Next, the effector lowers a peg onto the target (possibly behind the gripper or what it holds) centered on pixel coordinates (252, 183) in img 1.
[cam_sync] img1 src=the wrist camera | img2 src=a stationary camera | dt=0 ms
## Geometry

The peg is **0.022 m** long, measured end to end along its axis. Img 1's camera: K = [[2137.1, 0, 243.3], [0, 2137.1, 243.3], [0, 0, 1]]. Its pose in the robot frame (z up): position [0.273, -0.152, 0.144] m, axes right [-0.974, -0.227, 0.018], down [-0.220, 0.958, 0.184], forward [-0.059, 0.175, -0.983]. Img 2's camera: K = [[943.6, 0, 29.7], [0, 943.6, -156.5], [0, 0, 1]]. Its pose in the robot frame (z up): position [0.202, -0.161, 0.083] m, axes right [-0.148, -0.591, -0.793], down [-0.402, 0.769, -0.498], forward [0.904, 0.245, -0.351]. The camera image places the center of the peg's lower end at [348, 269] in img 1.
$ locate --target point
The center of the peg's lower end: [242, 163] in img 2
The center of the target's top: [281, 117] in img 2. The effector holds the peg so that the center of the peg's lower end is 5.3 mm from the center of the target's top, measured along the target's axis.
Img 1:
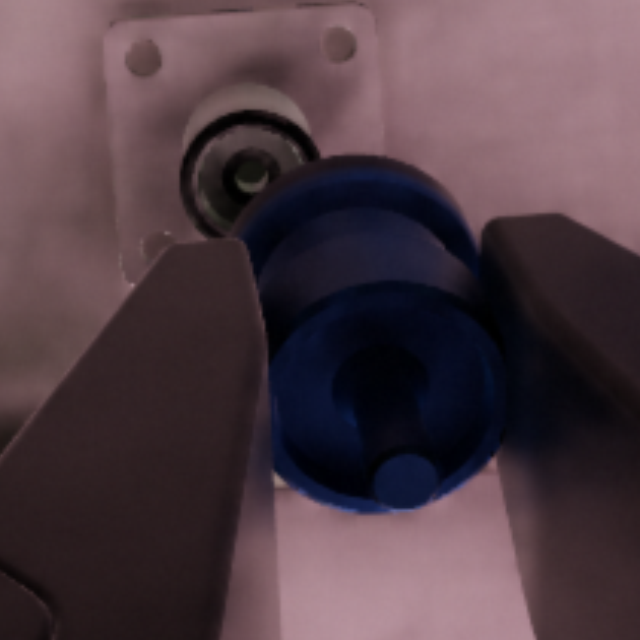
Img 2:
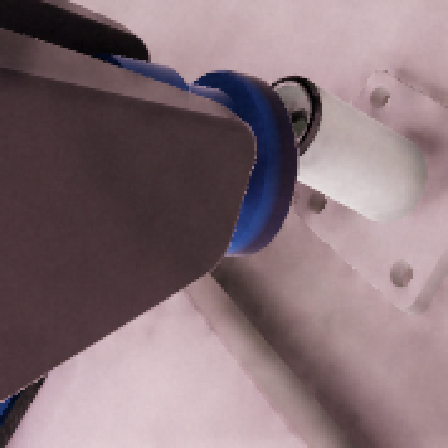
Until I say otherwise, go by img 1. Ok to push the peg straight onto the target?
Not yet. Tilt the peg's back end 3.3° left and 14.9° up in the image, pivoting on its leading end. Move the peg 5 mm left and 4 mm up in the image. Then push it straight on.
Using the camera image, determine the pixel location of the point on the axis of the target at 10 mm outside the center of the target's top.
[256, 212]
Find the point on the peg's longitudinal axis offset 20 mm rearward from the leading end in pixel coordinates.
[399, 457]
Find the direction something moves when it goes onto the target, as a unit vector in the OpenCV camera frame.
[-0.02, -0.18, 0.98]
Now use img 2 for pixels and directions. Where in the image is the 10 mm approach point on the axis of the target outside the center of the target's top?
[199, 71]
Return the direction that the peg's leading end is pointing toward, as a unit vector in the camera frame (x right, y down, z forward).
[0.89, 0.25, 0.38]
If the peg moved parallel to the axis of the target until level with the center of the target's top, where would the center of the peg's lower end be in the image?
[287, 186]
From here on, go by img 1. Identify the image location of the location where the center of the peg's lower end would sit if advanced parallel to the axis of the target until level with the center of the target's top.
[342, 251]
